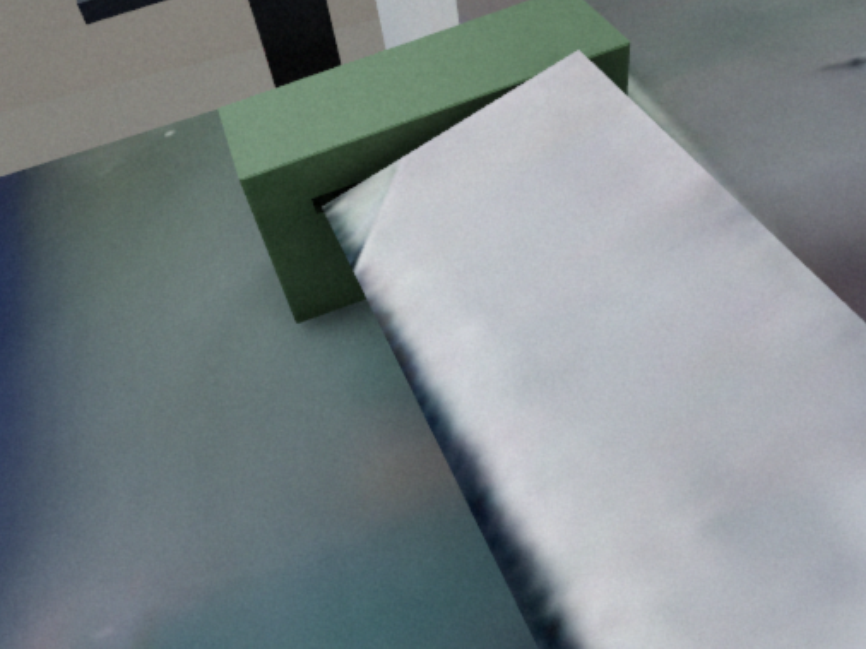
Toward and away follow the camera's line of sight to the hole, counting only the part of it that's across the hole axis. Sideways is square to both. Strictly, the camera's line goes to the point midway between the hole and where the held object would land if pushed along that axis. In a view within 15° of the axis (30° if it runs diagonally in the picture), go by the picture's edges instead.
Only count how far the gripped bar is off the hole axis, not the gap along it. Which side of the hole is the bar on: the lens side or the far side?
the lens side
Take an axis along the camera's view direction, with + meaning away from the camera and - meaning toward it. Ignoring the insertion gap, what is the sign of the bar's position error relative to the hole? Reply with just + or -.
-
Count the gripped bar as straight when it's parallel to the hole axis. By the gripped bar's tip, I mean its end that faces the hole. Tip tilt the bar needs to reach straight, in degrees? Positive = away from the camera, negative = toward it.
+3.5°
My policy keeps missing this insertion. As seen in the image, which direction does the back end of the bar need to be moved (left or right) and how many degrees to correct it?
Left, 1.9 degrees
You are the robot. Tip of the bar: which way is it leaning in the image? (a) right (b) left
b
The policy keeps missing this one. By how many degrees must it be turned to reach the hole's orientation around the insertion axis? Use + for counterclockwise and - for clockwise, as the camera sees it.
-13.9°
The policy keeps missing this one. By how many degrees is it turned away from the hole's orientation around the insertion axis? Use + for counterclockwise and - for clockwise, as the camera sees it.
13.9°
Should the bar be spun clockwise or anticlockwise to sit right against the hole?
clockwise
